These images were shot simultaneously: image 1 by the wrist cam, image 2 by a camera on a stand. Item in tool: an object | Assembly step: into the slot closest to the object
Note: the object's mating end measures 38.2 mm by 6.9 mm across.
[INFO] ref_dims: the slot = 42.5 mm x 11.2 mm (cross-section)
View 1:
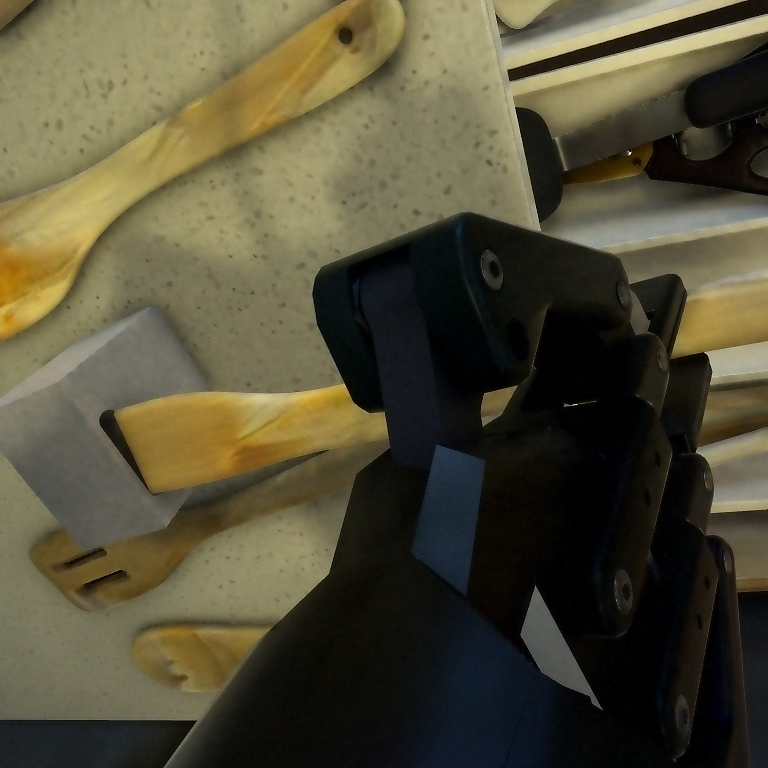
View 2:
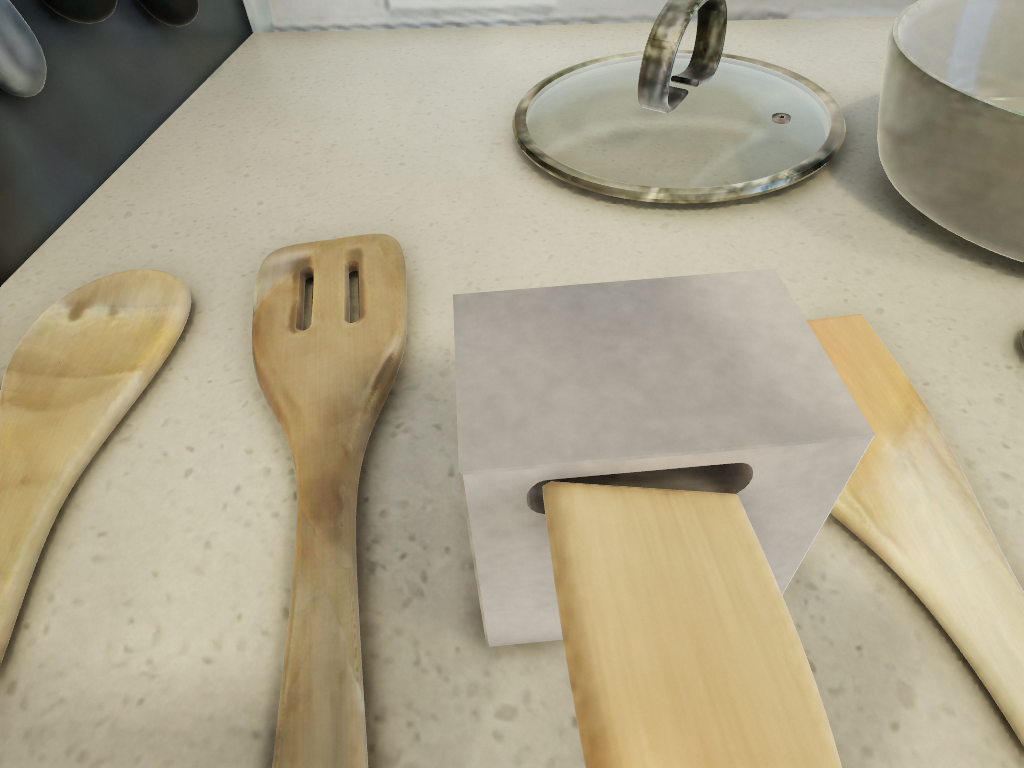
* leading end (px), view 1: [134, 452]
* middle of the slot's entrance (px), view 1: [133, 453]
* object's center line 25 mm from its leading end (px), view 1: [175, 441]
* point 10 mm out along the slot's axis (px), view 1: [151, 447]
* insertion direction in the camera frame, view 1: [-0.87, 0.29, 0.39]
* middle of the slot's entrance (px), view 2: [639, 489]
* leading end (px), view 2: [641, 492]
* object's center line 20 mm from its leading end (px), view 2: [670, 583]
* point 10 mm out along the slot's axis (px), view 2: [652, 536]
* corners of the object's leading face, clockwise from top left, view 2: [545, 474], [740, 489], [729, 508], [539, 495]
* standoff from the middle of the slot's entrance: 0.7 mm
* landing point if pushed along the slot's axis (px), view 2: [640, 489]
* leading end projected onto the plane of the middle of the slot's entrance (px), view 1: [133, 452]

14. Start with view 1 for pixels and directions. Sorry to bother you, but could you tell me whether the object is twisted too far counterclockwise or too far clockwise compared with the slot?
Clockwise

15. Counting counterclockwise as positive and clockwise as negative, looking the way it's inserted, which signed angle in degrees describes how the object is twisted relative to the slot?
-13°

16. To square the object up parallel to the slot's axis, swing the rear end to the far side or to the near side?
far side

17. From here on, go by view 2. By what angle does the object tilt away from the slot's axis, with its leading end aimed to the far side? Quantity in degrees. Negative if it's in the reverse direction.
8

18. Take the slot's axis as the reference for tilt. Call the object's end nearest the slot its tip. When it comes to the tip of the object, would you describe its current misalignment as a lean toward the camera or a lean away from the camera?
Away
